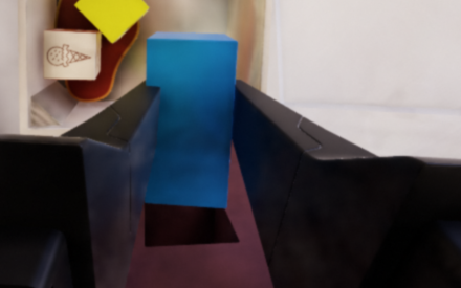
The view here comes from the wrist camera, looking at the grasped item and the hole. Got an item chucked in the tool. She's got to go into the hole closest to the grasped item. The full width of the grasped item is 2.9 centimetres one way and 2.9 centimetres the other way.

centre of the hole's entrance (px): (185, 213)
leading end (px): (185, 181)
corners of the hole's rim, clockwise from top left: (144, 191), (215, 189), (240, 242), (144, 247)
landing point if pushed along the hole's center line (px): (184, 216)
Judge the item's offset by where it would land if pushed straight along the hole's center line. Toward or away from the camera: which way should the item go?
Away from the camera
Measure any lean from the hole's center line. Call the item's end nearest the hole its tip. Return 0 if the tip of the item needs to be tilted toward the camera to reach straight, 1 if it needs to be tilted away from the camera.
0
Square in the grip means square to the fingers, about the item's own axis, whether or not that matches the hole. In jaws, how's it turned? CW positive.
+3°
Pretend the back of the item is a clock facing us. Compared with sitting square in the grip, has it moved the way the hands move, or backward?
It has moved the way the hands move, 3°.
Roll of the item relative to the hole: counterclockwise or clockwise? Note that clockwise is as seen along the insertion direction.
clockwise
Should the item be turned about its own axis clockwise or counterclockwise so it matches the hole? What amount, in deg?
9° counterclockwise
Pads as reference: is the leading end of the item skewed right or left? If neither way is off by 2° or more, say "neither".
neither
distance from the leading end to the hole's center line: 1.7 mm
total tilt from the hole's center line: 4°
